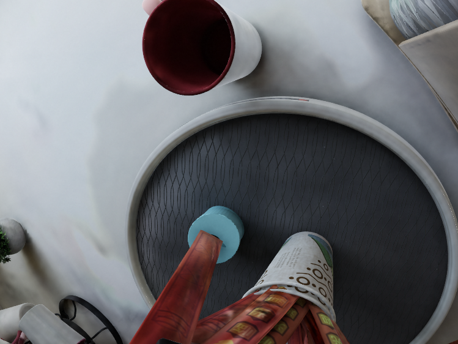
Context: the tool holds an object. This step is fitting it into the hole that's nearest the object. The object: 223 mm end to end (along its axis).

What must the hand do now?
Swing the object's back end 5 deg toward the top of the picture, pivoting on its leading end. Move the object 4.5 mm toward the bottom of the picture. Then guide it straight in.
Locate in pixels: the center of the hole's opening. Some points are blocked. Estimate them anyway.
(213, 239)
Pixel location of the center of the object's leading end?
(211, 235)
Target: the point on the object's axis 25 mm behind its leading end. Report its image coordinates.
(208, 242)
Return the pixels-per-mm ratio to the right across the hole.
1.0
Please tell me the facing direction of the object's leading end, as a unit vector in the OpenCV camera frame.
[0.12, 0.03, 0.99]
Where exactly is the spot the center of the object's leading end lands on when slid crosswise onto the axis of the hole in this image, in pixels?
(213, 239)
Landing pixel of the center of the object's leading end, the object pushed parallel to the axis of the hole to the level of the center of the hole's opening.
(212, 234)
